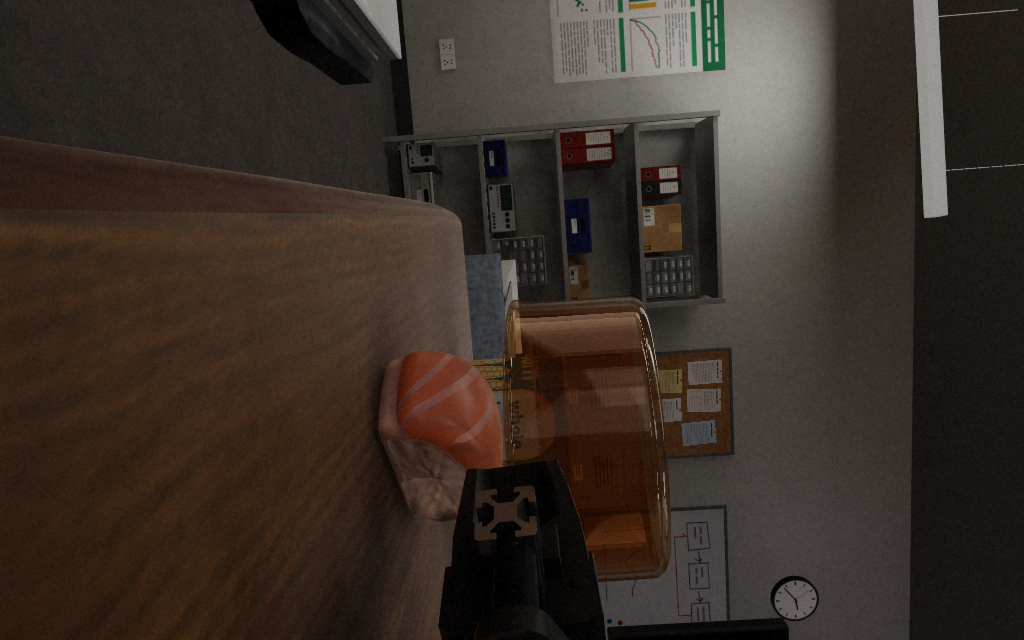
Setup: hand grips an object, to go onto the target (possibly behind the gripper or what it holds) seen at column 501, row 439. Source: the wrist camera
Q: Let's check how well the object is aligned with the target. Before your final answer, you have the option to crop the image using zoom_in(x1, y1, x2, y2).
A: zoom_in(290, 110, 820, 640)
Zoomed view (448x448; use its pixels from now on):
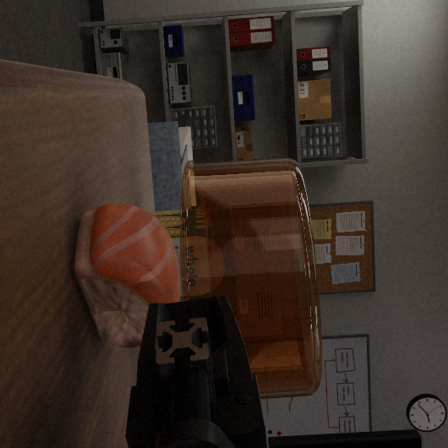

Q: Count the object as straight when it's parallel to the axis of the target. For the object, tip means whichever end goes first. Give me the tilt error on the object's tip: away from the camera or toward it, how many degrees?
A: Away from the camera, 5°

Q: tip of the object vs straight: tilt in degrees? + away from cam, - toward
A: +5°

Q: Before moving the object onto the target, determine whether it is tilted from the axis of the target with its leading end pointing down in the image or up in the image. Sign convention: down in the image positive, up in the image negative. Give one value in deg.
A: 0

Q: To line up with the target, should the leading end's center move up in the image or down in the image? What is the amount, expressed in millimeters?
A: 0.4 mm up

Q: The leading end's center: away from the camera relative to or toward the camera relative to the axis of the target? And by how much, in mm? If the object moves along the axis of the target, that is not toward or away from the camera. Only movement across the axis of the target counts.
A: Unclear from this view: somewhere between 6.0 mm toward and 17.0 mm away. A closer look or another angle would help.

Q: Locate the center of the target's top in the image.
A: (179, 278)

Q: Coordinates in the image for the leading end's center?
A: (198, 278)

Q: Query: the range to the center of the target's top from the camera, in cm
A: 20.2 cm

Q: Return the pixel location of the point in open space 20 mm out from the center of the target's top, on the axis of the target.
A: (235, 274)

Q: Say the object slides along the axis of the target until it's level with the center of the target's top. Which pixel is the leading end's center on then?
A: (179, 279)

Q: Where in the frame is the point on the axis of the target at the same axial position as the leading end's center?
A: (198, 277)
